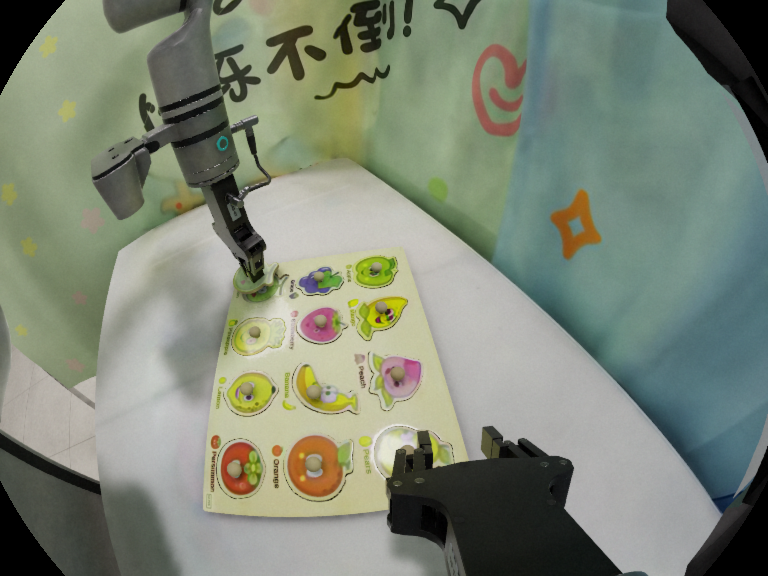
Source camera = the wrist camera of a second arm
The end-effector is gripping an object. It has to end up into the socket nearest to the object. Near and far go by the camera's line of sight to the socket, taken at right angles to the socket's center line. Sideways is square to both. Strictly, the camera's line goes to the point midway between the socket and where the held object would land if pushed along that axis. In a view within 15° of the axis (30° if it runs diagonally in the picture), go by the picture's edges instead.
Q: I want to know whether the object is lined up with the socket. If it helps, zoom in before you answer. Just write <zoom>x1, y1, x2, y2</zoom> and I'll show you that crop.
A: <zoom>210, 230, 320, 340</zoom>
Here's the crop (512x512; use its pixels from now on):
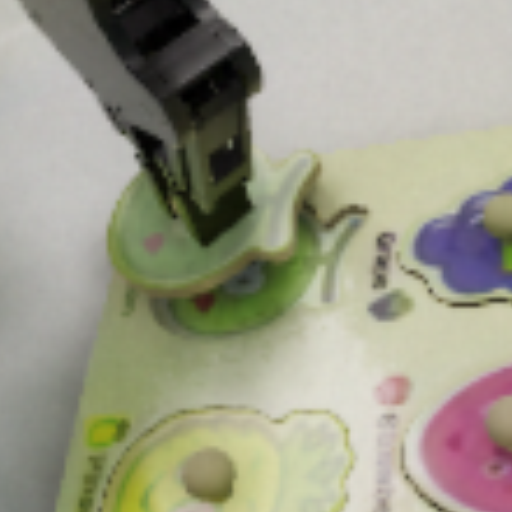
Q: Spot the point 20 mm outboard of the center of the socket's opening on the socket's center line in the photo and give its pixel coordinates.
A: x=235, y=204
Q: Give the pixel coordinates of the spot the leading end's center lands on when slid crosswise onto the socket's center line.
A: x=251, y=243
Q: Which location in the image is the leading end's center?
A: x=217, y=214
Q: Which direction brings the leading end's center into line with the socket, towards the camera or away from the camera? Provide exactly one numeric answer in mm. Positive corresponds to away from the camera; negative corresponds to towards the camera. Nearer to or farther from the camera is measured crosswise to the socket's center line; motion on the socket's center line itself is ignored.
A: -17.7
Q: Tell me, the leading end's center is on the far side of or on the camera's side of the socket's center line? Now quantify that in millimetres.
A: 17.7 mm to the far side
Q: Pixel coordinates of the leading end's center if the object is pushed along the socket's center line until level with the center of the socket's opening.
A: x=223, y=230
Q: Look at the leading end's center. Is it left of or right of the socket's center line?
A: left
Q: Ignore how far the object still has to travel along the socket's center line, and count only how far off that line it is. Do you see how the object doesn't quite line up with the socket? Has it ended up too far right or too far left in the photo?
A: It's ended up too far left.
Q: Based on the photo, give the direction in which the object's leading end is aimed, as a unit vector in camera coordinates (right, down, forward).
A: [0.02, 0.63, 0.78]
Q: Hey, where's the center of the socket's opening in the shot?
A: x=258, y=259
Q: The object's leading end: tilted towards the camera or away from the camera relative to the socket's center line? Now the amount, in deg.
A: 5 degrees away
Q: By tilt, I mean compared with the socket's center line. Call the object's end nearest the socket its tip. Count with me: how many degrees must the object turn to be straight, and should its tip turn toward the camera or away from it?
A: 5 degrees, toward the camera.
